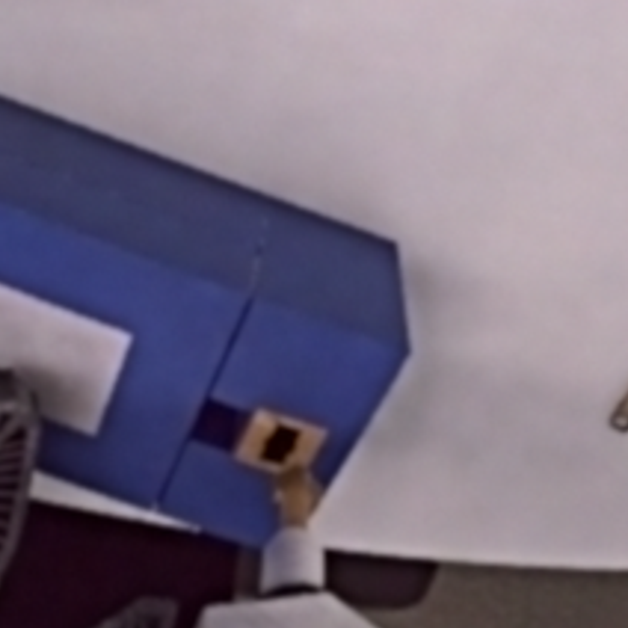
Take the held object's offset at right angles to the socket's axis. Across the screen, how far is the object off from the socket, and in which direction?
4.4 mm to the right

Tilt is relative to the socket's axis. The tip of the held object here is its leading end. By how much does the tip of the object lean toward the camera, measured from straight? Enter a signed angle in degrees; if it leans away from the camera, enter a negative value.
-5°

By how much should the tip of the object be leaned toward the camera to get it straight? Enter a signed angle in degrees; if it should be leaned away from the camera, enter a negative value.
5°

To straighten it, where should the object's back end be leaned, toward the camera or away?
It should be leaned away from the camera.

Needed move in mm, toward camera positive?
-3.8 mm

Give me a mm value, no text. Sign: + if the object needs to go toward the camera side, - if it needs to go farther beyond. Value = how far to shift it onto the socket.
-3.8

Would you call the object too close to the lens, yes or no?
Yes
